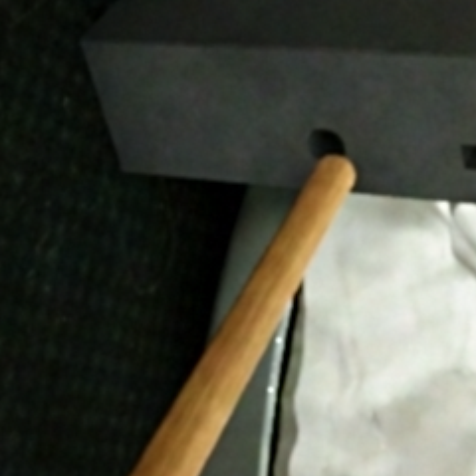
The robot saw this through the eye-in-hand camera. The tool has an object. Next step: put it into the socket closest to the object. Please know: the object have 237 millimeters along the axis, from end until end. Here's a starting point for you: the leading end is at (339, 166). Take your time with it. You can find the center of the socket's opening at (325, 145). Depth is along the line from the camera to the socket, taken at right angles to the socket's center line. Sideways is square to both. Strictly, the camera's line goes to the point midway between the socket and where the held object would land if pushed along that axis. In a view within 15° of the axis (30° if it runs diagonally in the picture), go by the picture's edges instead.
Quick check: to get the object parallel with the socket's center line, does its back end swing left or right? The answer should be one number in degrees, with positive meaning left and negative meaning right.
1
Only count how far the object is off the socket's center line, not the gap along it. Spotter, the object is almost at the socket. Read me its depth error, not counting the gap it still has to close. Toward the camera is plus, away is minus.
+6.6 mm
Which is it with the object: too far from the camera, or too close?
Too close to the camera, 6.6 mm.
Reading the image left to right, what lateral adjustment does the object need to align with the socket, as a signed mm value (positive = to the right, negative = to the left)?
-3.2 mm
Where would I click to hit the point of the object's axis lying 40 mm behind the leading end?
(219, 377)
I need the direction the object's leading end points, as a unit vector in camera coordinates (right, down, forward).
[0.39, -0.51, 0.76]
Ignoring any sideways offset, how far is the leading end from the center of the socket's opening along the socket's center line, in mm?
9.1 mm
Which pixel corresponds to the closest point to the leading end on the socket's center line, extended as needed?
(302, 183)
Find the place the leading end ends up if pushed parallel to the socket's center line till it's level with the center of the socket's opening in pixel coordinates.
(361, 129)
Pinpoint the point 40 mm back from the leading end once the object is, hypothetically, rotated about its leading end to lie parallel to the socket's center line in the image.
(216, 375)
